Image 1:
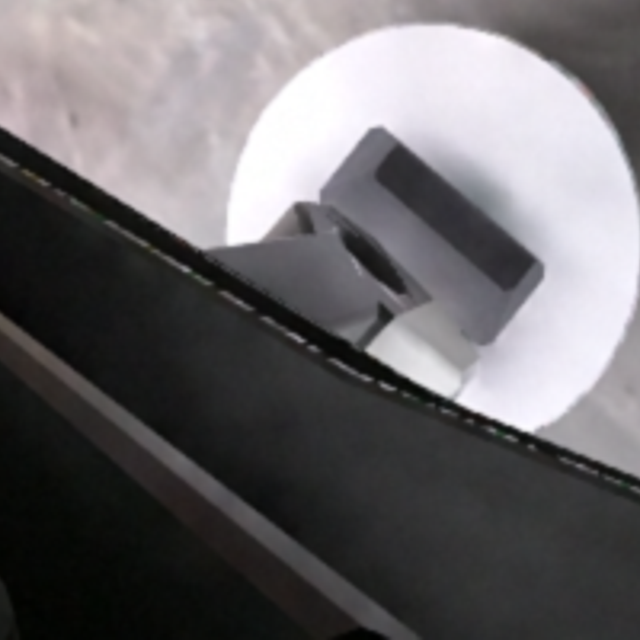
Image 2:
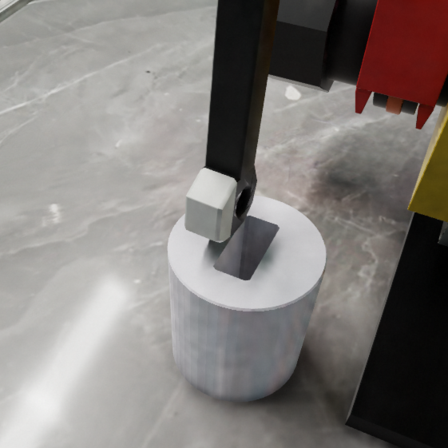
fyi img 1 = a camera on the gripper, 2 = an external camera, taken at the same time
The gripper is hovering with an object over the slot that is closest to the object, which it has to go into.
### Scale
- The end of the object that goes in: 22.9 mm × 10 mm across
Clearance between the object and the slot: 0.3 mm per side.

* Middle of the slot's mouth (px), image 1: (429,233)
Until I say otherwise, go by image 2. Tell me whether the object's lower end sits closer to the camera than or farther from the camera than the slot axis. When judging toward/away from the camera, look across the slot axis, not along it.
Farther
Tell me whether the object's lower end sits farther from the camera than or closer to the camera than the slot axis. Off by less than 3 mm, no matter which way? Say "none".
none
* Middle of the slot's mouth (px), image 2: (247,246)
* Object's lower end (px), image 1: (376,308)
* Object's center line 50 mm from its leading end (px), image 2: (240,32)
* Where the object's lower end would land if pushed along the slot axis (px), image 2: (218,237)
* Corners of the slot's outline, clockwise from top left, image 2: (246,214), (280,226), (248,282), (211,268)
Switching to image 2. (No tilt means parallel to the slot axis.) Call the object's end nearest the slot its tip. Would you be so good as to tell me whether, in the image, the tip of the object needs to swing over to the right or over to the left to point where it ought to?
It needs to swing 2.2° over to the right.
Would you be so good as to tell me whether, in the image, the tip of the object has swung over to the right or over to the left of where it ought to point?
It has swung 2.2° over to the left.
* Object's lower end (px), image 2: (219,226)
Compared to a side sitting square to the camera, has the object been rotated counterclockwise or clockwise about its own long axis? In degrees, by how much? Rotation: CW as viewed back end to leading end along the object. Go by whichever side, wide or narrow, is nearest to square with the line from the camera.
Clockwise, 23.3°
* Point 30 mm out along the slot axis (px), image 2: (258,155)
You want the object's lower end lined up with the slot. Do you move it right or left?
Right
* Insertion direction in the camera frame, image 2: [-0.04, 0.61, 0.79]
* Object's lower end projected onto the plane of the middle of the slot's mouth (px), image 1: (383,301)
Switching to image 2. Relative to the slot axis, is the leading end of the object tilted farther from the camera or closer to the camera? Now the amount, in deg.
Closer, 5.6°
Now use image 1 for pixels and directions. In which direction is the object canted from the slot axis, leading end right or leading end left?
Right
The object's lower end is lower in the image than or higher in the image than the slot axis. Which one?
Lower
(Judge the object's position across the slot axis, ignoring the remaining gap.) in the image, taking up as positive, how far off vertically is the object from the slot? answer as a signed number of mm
-7.0 mm
